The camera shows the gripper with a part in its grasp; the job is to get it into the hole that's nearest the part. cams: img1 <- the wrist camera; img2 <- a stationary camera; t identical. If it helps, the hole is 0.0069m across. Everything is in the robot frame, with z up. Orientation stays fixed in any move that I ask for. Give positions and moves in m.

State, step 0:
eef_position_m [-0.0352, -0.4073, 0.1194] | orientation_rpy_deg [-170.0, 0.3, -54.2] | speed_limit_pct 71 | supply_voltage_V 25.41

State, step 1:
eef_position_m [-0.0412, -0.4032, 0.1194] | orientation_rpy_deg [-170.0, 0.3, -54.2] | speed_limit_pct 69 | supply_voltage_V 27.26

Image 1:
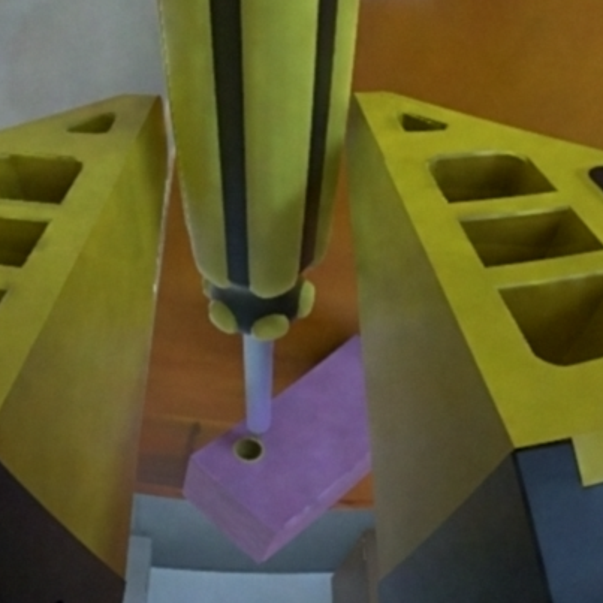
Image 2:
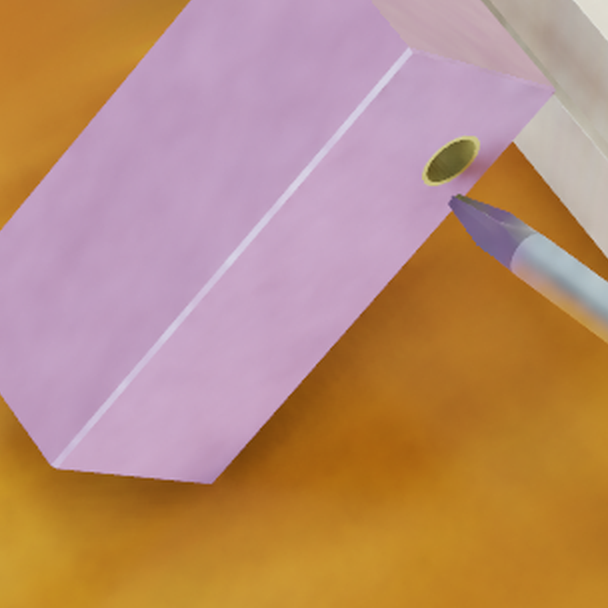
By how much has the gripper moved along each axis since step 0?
[-0.0060, 0.0041, 0.0000]

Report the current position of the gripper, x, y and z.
[-0.0412, -0.4032, 0.1194]
